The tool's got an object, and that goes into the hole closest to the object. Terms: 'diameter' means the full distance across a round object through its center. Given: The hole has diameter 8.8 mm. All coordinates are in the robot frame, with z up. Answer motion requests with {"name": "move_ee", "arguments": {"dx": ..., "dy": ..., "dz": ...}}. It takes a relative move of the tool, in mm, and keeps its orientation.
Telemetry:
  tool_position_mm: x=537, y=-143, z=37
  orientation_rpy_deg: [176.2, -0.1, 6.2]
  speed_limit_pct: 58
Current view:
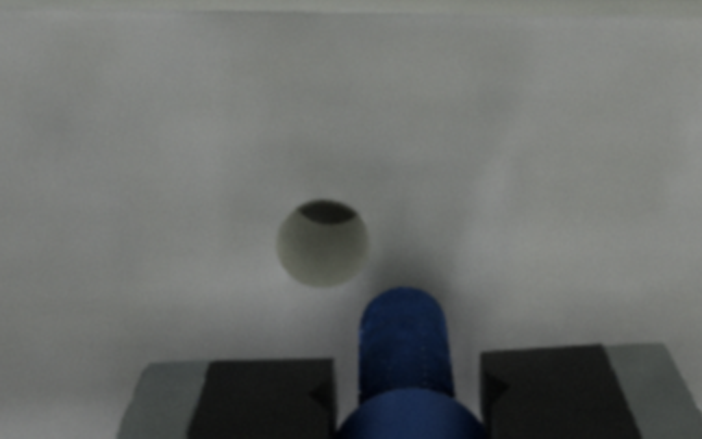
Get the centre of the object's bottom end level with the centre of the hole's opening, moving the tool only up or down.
{"name": "move_ee", "arguments": {"dx": 0, "dy": 0, "dz": -3}}

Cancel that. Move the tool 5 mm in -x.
{"name": "move_ee", "arguments": {"dx": -5, "dy": 0, "dz": 0}}
